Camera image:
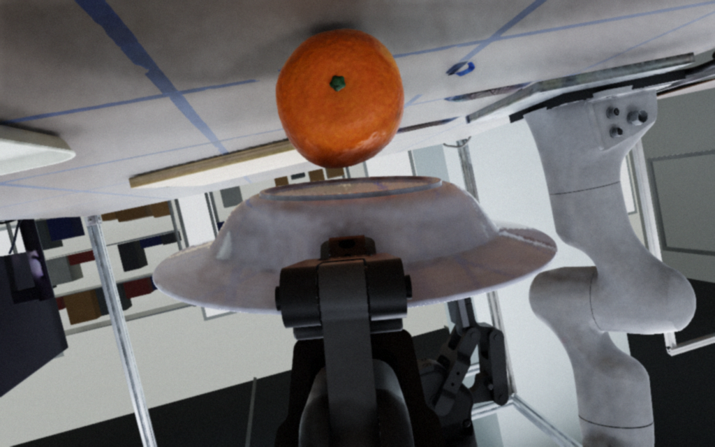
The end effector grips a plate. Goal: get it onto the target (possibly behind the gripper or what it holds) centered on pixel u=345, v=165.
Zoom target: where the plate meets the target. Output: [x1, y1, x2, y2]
[190, 60, 440, 310]
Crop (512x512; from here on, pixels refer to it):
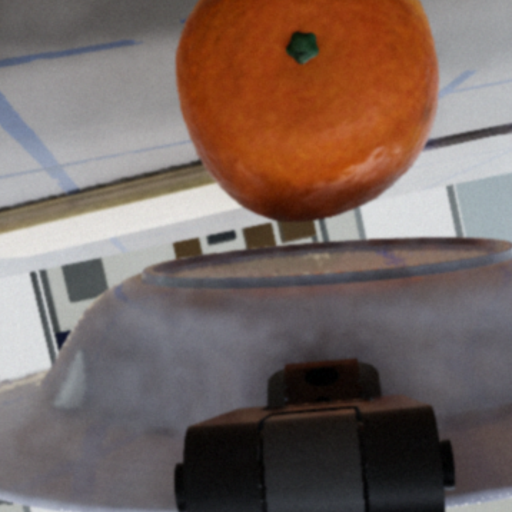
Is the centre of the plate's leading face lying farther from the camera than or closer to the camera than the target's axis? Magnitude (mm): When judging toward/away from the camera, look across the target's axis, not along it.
Unclear from this view: probably between 16.0 mm closer and 15.0 mm farther. I'd look again from closer, or from another side.
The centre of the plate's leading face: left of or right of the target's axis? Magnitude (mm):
Right, 0.3 mm
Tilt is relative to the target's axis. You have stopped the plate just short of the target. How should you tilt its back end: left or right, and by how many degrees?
Right, 8°
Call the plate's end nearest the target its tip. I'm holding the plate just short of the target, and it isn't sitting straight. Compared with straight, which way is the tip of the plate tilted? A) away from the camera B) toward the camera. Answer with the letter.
B
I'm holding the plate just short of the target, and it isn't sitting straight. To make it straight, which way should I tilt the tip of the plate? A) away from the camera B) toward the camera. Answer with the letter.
A
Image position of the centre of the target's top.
(319, 215)
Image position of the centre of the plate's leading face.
(328, 254)
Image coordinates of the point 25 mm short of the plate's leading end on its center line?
(334, 341)
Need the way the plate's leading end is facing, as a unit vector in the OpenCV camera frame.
[-0.07, -0.98, -0.17]
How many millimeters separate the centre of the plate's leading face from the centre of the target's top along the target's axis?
11.6 mm
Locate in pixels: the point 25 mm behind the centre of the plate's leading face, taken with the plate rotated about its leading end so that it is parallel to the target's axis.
(347, 341)
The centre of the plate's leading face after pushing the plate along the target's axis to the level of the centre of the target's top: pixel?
(319, 213)
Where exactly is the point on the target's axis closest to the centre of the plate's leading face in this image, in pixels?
(327, 254)
